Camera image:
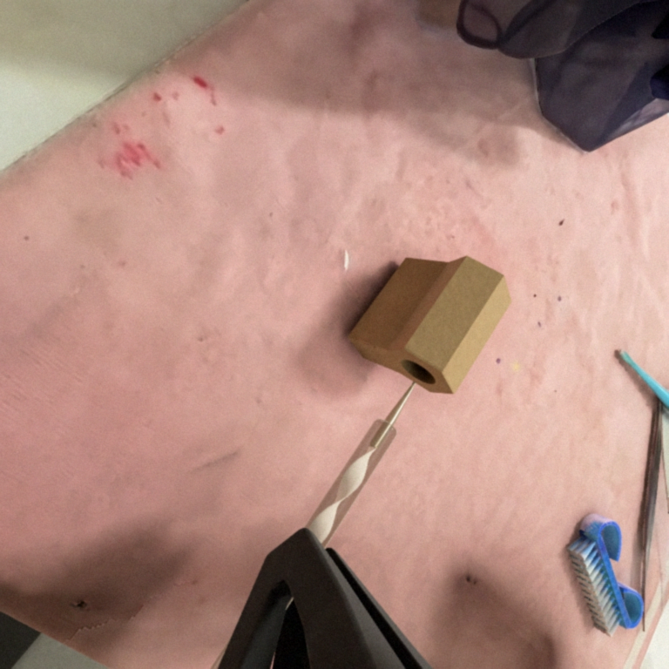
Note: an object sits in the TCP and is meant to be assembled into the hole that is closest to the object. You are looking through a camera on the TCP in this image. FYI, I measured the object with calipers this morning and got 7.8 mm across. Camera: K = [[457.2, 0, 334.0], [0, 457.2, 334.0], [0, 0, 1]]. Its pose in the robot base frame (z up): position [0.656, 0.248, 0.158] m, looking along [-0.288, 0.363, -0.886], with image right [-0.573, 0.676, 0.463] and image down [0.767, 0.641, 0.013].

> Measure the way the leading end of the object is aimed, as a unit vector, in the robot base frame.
[-1.00, 0.04, -0.06]

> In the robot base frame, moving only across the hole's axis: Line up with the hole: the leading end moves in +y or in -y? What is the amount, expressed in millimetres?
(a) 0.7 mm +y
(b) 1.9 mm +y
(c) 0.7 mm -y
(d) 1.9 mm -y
b

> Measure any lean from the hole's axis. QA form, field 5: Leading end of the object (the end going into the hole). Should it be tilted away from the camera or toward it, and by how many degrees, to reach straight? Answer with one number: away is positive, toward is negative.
-4°

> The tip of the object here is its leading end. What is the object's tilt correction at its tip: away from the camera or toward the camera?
The tip needs 4° toward the camera.

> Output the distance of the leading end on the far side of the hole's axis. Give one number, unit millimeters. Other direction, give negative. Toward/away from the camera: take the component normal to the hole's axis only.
-5.0

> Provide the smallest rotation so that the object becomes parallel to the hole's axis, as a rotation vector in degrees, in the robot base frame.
[0, 4, 2]

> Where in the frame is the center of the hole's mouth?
(417, 371)

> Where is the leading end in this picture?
(415, 381)

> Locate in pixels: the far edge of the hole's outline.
(414, 377)

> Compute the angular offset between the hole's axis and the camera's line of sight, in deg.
71 degrees

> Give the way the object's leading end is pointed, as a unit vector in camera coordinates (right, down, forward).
[0.57, -0.74, 0.36]

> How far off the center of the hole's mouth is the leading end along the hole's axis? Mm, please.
4.9 mm

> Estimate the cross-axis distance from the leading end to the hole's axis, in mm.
5.1 mm
